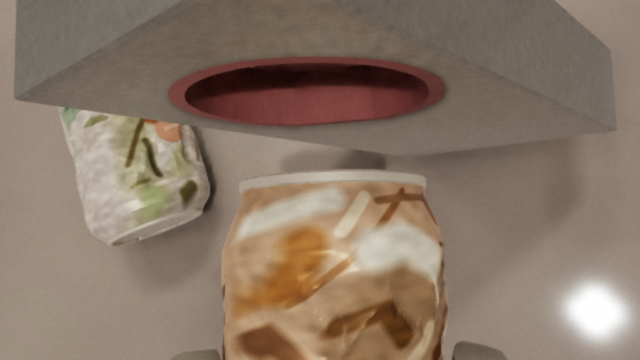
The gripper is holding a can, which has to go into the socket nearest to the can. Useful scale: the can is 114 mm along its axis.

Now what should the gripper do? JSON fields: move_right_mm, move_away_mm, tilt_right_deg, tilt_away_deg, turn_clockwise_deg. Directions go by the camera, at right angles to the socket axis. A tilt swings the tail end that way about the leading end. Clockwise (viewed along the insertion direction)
{"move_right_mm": -6.2, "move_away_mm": -15.6, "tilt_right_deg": 0, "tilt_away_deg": 1, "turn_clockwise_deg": 0}
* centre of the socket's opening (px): (308, 100)
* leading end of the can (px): (332, 181)
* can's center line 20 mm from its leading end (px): (334, 249)
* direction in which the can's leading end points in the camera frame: [-0.03, -0.99, 0.11]
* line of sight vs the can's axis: 84°

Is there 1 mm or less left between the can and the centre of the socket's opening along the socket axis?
no
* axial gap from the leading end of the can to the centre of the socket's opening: 20.8 mm
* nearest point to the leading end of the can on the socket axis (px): (310, 176)
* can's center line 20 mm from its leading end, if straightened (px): (333, 248)
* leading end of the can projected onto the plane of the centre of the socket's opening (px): (330, 112)
